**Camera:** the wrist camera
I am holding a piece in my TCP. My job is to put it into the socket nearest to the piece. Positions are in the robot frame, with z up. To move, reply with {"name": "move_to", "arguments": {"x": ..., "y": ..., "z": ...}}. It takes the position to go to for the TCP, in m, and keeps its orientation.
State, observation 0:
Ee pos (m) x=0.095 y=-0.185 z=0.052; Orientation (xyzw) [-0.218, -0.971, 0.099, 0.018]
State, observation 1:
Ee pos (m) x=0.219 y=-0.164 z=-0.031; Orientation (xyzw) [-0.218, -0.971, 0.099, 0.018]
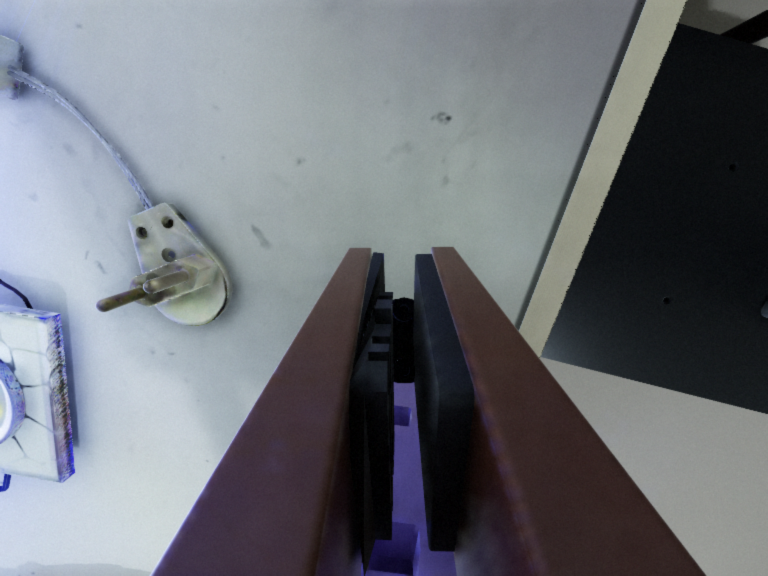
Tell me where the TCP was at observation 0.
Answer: x=0.095 y=-0.185 z=0.052

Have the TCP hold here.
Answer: {"name": "move_to", "arguments": {"x": 0.219, "y": -0.164, "z": -0.031}}
